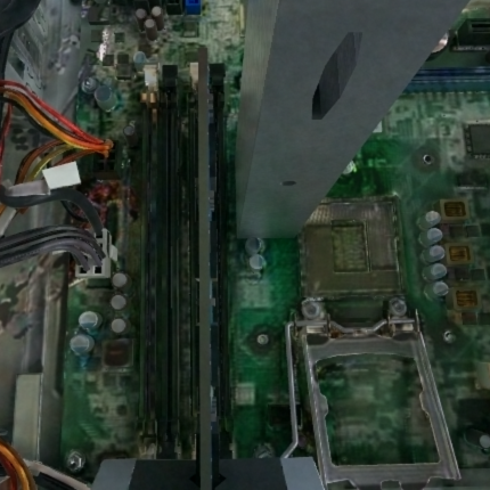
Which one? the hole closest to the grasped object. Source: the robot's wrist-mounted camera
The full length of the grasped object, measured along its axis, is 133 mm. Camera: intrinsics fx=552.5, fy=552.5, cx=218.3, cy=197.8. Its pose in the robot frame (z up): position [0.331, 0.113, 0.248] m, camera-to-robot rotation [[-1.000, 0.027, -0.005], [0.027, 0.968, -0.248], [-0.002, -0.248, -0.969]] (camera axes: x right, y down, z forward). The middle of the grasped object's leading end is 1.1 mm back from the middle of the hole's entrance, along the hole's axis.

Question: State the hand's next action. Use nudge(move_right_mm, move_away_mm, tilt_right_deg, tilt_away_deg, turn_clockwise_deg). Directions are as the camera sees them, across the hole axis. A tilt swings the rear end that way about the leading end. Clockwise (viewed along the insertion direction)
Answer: nudge(21.1, 3.4, 1, -4, 0)
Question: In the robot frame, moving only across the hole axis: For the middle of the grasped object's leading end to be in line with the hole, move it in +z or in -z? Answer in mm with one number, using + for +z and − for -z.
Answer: -1.1
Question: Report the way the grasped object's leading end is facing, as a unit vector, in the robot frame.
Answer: [-0.02, -1.00, 0.07]
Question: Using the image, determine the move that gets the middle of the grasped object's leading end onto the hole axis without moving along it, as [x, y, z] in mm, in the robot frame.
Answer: [-21.4, 0.2, -1.1]
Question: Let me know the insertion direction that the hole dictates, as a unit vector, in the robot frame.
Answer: [-0.01, -1.00, 0.00]
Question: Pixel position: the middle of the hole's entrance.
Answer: (332, 83)
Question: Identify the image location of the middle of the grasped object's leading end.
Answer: (205, 88)
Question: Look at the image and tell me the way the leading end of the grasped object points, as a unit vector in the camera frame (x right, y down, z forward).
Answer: [-0.01, -0.98, 0.18]
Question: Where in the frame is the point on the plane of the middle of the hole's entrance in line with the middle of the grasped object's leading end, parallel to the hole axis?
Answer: (205, 82)
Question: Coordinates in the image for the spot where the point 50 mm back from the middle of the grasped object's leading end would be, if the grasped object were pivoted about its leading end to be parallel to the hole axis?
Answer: (209, 410)
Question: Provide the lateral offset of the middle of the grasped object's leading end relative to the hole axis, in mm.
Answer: 21.4 mm
